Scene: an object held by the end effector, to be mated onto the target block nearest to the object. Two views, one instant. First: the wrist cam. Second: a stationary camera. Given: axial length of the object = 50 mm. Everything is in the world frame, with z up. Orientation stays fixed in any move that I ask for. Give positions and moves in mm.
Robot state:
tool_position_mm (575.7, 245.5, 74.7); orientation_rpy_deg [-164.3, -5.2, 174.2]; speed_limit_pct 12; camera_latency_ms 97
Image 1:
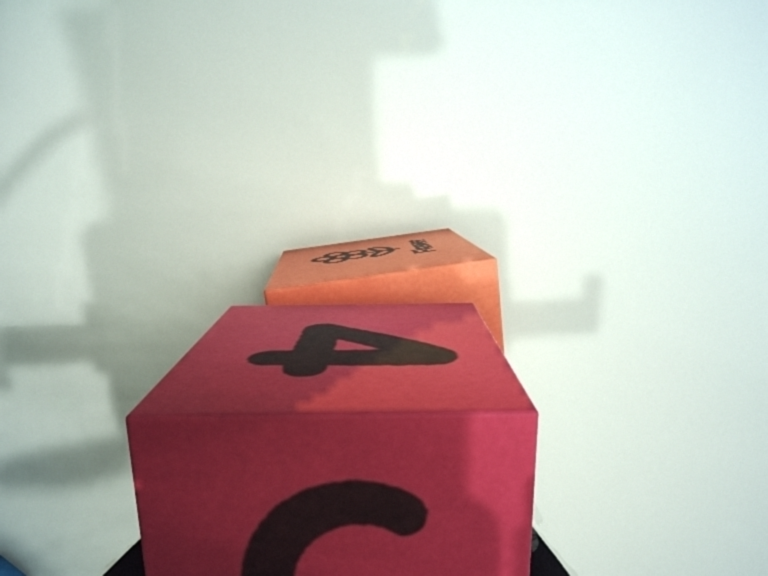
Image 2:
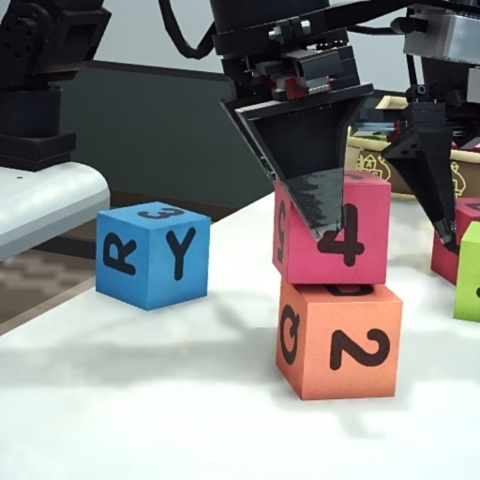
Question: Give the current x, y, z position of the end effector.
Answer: (575.7, 245.5, 74.7)
